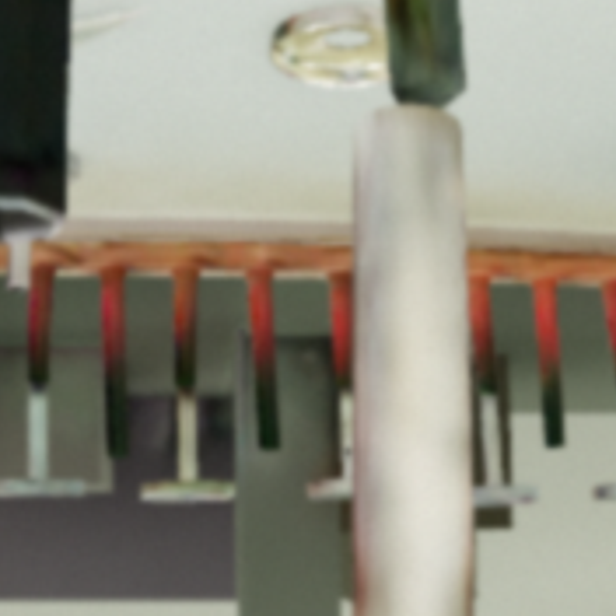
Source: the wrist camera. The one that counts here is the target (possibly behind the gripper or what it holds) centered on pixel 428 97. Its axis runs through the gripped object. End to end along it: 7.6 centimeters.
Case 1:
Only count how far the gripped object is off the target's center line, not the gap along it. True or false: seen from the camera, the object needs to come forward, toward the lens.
False
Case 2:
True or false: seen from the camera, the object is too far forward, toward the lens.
True
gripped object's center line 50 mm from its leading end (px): x=412, y=576
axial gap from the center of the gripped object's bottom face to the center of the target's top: 5 mm
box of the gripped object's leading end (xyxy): [352, 104, 461, 154]
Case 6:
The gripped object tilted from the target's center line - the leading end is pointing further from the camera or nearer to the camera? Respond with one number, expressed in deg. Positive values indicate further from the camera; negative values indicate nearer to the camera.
8
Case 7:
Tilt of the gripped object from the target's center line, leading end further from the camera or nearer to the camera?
further
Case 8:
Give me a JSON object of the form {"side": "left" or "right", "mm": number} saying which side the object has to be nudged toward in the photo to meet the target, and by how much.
{"side": "right", "mm": 3}
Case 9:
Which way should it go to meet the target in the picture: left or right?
Right
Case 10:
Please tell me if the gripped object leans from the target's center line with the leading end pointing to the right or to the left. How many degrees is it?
0°
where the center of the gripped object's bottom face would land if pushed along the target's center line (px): x=405, y=92
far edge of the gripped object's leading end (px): x=408, y=154
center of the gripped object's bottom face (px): x=407, y=130
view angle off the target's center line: 68°
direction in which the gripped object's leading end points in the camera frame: [0.00, -0.97, 0.26]
